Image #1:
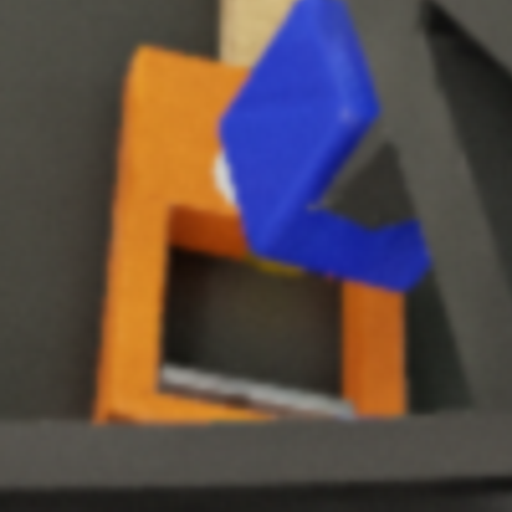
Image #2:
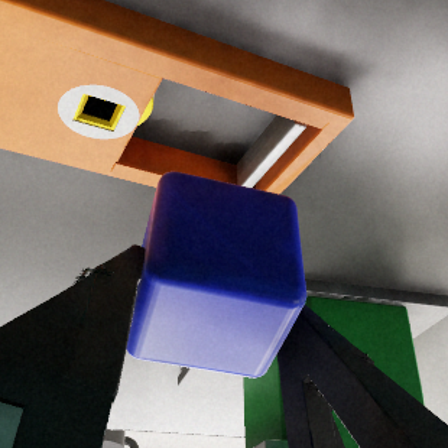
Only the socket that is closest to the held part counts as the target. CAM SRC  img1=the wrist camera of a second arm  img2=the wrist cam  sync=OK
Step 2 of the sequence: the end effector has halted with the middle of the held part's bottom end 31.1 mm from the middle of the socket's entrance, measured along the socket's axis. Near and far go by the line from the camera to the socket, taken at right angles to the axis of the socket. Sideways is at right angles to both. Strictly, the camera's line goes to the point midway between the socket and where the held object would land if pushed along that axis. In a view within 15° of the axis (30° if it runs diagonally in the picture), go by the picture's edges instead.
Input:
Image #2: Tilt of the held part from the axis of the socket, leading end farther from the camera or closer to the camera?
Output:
Farther

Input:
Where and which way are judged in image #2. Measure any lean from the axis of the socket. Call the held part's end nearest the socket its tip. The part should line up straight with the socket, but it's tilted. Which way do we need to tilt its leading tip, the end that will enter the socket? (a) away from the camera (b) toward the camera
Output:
b

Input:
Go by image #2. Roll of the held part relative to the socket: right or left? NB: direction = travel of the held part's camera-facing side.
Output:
Left

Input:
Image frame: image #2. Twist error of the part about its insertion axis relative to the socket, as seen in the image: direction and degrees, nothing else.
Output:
counterclockwise 10°

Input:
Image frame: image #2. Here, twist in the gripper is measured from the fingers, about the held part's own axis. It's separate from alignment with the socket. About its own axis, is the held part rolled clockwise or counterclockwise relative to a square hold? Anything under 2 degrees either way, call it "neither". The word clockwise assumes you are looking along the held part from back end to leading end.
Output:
Counterclockwise

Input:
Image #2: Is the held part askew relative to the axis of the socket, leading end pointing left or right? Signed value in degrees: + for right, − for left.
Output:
1

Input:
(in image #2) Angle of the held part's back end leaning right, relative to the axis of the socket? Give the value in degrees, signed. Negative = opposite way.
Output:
-1

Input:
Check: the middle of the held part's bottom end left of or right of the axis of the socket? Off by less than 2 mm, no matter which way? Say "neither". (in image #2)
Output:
neither

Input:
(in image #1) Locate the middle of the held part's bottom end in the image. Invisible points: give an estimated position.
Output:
[307, 214]

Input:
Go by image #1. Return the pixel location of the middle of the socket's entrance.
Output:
[264, 313]

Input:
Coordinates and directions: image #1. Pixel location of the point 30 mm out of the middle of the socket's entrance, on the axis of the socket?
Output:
[305, 219]

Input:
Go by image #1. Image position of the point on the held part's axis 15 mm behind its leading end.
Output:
[344, 162]

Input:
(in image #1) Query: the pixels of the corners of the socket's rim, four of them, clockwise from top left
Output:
[169, 200], [363, 239], [364, 433], [155, 392]

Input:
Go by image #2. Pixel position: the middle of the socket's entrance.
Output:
[215, 147]

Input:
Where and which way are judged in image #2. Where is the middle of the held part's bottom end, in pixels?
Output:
[215, 225]

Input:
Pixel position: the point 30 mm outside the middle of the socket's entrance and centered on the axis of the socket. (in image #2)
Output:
[215, 223]

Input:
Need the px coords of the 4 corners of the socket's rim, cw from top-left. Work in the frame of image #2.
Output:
[161, 78], [321, 129], [256, 199], [116, 163]

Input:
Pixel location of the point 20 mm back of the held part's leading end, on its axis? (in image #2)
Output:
[213, 274]

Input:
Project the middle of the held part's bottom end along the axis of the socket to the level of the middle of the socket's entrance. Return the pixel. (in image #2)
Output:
[214, 146]

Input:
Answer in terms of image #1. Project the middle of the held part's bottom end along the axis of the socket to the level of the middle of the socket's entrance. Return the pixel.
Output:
[265, 312]
